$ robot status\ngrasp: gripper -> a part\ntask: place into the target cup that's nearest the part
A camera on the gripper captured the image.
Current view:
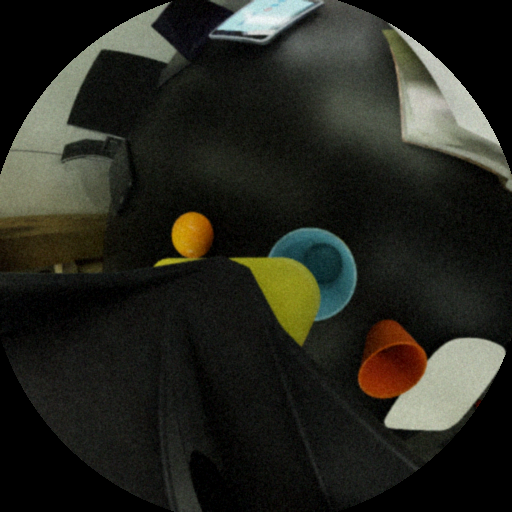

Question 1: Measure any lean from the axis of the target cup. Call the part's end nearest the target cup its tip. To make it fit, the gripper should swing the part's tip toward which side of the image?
Left

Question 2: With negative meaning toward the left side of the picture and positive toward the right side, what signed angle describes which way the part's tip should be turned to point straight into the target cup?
-8.8°

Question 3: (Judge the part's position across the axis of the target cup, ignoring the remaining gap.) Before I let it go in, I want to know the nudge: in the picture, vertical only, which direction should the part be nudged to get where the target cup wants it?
Up

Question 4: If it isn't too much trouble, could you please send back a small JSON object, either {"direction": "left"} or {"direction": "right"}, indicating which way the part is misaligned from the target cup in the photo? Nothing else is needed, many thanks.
{"direction": "left"}
